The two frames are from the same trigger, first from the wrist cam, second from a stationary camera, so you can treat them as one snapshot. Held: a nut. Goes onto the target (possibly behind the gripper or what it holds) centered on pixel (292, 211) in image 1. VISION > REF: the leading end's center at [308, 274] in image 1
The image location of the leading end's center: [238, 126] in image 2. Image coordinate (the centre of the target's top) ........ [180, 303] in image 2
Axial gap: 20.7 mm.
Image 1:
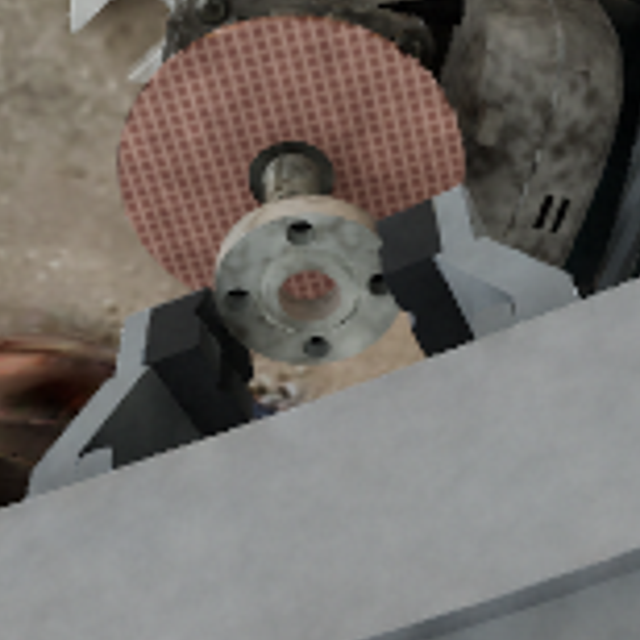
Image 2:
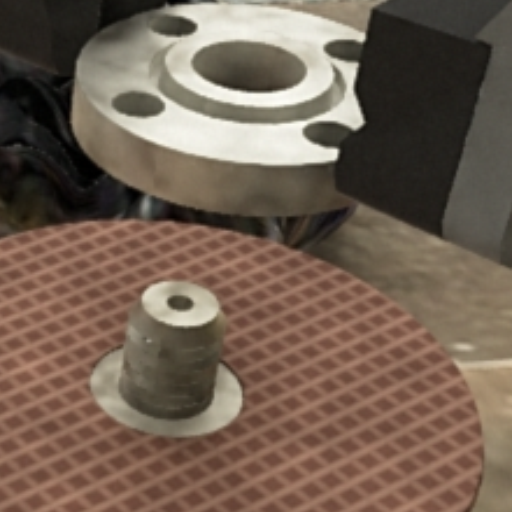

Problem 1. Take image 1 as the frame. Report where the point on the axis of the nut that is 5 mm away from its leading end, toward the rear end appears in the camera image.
[309, 293]
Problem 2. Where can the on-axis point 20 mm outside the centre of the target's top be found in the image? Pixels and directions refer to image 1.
[295, 279]
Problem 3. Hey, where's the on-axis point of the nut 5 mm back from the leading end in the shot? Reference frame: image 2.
[247, 76]
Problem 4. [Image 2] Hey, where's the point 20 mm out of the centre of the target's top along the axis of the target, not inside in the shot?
[209, 126]
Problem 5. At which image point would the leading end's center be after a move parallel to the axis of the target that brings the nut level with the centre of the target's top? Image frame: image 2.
[204, 311]
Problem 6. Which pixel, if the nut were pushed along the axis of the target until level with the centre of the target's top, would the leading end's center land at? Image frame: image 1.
[304, 203]
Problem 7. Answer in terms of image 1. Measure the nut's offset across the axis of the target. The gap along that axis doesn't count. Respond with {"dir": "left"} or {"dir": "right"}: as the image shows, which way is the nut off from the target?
{"dir": "right"}
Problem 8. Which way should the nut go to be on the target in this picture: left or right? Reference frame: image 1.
left
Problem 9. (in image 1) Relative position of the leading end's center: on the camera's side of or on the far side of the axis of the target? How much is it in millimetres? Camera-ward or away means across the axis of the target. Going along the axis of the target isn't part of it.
1.6 mm to the camera's side
